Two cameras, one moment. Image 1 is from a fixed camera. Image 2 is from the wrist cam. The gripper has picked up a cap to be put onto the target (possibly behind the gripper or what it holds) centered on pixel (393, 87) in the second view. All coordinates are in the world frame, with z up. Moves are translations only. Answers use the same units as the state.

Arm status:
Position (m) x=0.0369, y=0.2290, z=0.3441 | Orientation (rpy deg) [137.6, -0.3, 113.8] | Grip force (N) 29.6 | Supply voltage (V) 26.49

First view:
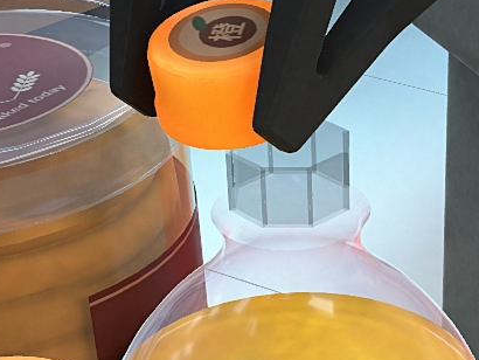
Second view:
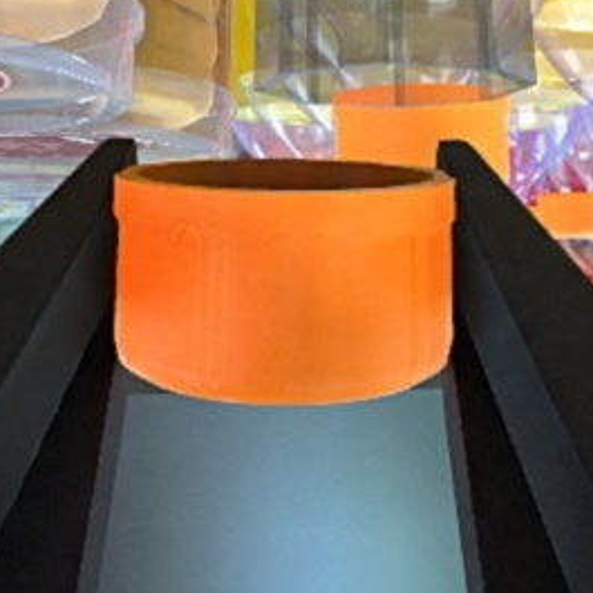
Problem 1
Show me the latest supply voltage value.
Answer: 26.49 V
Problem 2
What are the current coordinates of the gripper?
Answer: x=0.0369, y=0.2290, z=0.3441
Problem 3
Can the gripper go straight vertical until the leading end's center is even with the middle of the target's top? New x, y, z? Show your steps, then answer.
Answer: Now at x=0.0369, y=0.2290, z=0.3441
Move by x=0.0000, y=0.0000, z=-0.0073
x: 0.0369 + 0.0000 = 0.0369
y: 0.2290 + 0.0000 = 0.2290
z: 0.3441 - 0.0073 = 0.3368
Answer: x=0.0369, y=0.2290, z=0.3368
